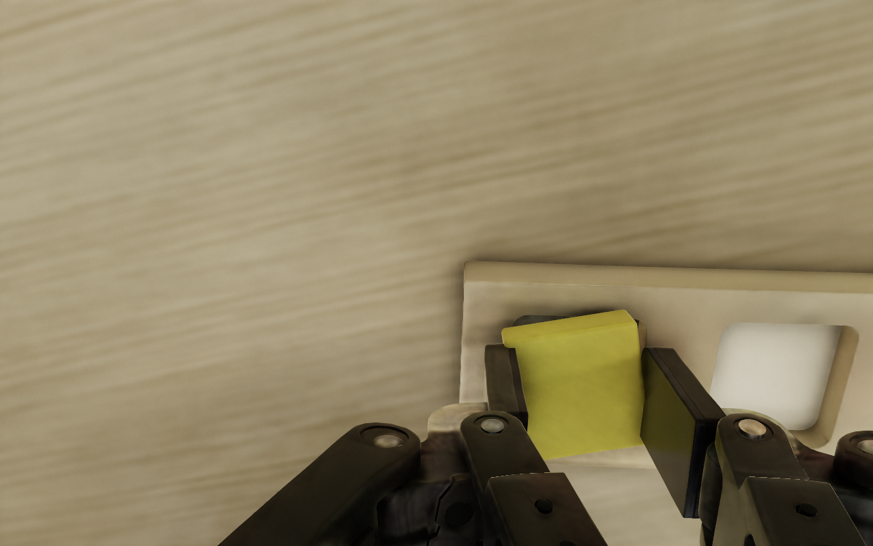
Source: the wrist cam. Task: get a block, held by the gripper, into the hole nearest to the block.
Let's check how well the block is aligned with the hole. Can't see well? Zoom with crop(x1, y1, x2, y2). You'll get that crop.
crop(460, 250, 720, 510)
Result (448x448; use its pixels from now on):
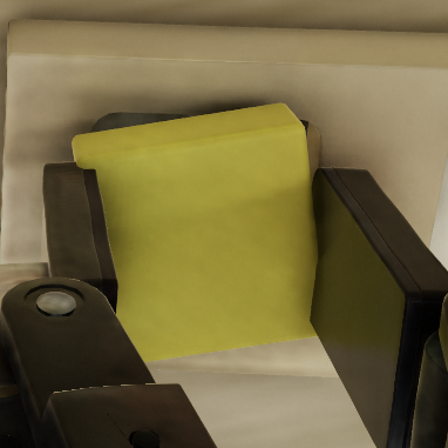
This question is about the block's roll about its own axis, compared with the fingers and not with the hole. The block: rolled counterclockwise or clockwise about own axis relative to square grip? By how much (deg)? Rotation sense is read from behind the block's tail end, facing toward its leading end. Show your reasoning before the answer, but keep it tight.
Across its leading end, its midline runs from (85, 235) to (297, 203)
Square in the fingers, that would run from (84, 218) to (297, 220)
So it's rolled about 10° counterclockwise
So: Counterclockwise, 10°
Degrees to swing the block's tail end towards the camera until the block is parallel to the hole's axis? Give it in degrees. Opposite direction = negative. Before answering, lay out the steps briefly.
Leading end at (191, 219)
10 mm back along its center line: (203, 247)
If it were straight, that would be at (200, 258)
The difference has a component of 8.9 px closer to the camera
At about 6.32 px/mm, that's 8.9 / 6.32 = 1.4 mm
Its tail end leans asin(1.4 / 10) = 8° that way, so its leading end points farther from the camera
So: -8
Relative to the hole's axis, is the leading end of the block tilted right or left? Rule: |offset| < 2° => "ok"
Left
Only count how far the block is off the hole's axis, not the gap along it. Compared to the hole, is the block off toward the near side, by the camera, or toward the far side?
Toward the near side, 4.9 mm.
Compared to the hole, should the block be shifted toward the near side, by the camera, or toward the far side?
Toward the far side, 4.9 mm.
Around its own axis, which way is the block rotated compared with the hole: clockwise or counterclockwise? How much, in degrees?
Counterclockwise, 11°
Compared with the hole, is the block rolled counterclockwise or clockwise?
Counterclockwise
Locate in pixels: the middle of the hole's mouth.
(196, 225)
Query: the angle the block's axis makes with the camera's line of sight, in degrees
24°
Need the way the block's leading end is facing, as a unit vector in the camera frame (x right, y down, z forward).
[0.01, -0.24, 0.97]
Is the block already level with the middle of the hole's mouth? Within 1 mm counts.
No
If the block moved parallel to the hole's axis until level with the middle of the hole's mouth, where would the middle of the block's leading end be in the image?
(186, 198)
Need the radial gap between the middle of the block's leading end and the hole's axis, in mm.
4.9 mm
